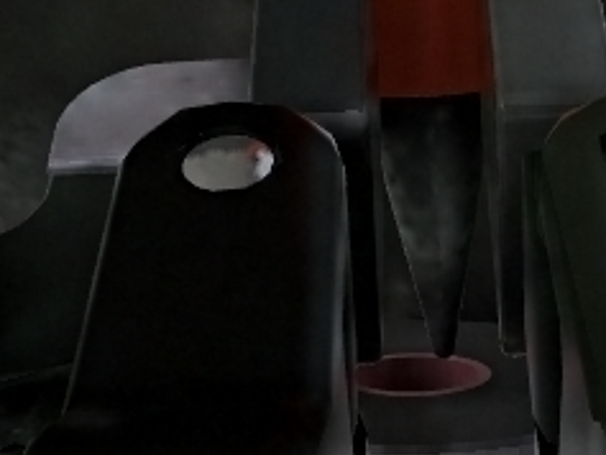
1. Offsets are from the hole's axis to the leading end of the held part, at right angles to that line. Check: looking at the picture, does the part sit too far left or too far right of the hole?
Too far right
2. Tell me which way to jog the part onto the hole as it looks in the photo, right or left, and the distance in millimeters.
Left, 2.6 millimeters
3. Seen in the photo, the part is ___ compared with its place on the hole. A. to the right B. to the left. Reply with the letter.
A
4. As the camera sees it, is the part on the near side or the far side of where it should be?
the near side
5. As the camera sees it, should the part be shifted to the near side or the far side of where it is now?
the far side
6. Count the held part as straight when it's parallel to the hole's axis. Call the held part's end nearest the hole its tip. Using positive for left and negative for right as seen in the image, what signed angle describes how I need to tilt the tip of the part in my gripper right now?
2.8°
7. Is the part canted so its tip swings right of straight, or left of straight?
Right
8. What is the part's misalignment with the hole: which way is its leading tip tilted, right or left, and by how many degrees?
Right, 2.8 degrees
